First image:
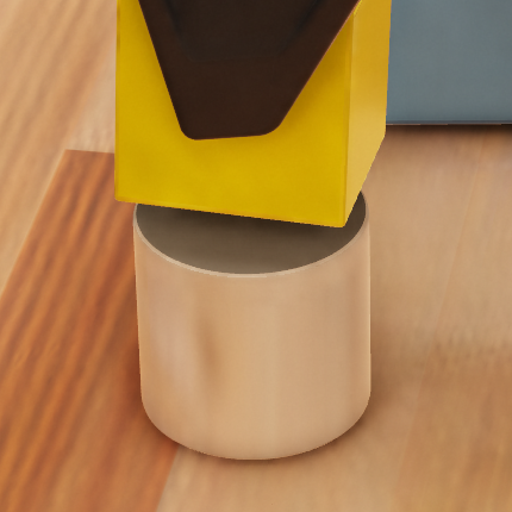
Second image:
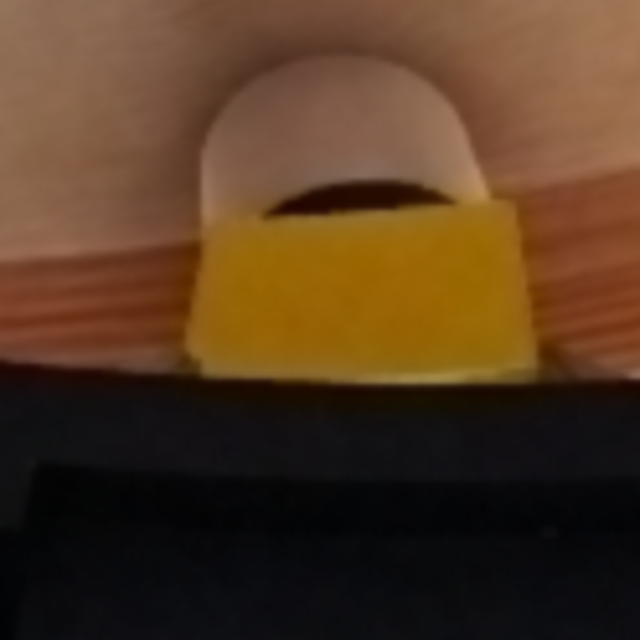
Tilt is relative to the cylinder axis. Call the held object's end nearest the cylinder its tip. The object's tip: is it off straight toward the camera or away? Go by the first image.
Toward, by 6°.
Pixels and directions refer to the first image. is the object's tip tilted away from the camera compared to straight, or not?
no
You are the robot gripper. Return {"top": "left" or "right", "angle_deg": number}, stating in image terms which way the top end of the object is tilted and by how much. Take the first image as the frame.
{"top": "right", "angle_deg": 3}
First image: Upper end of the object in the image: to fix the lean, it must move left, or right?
left
